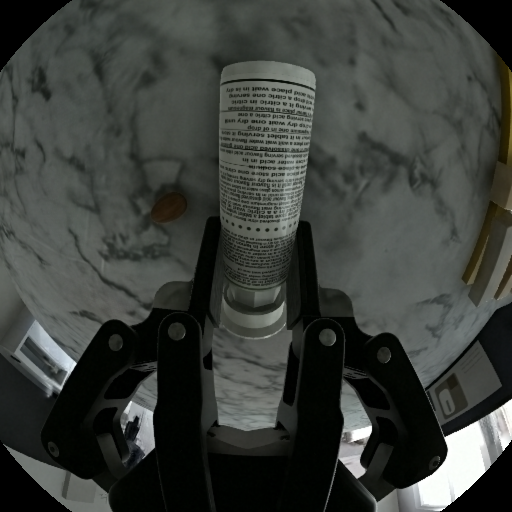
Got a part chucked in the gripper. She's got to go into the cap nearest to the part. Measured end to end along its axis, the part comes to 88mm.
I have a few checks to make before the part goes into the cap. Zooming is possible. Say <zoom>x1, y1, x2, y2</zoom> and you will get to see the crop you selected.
<zoom>140, 110, 380, 350</zoom>
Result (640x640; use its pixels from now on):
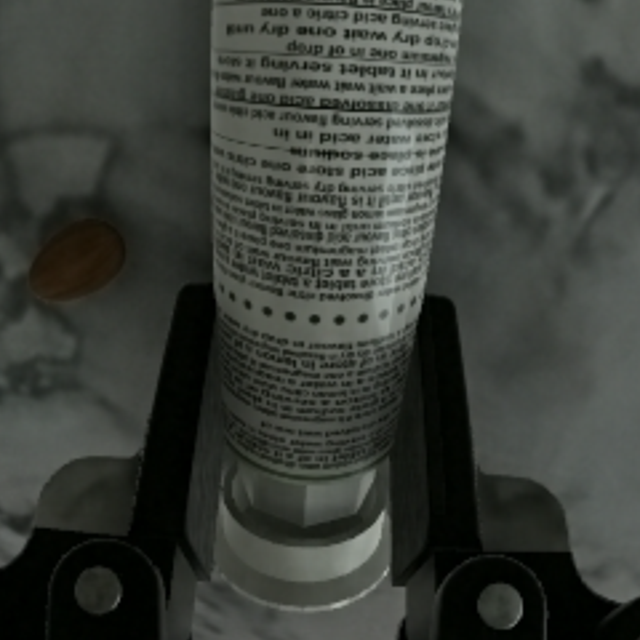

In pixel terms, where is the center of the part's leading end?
(306, 475)

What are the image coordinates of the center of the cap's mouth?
(304, 487)

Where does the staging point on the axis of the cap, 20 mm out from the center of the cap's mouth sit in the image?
(309, 390)

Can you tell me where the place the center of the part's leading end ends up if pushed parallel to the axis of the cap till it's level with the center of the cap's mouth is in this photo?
(306, 481)

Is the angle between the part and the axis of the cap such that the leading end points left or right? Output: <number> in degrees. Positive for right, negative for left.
0

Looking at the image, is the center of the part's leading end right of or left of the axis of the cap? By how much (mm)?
right, 0.2 mm

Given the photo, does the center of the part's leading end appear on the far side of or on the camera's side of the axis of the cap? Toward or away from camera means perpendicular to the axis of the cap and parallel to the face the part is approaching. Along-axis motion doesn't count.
far side

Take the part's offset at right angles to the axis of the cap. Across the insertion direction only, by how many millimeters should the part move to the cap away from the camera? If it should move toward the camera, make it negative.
-1.6 mm

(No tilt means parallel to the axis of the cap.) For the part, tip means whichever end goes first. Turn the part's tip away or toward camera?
toward

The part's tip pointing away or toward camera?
away
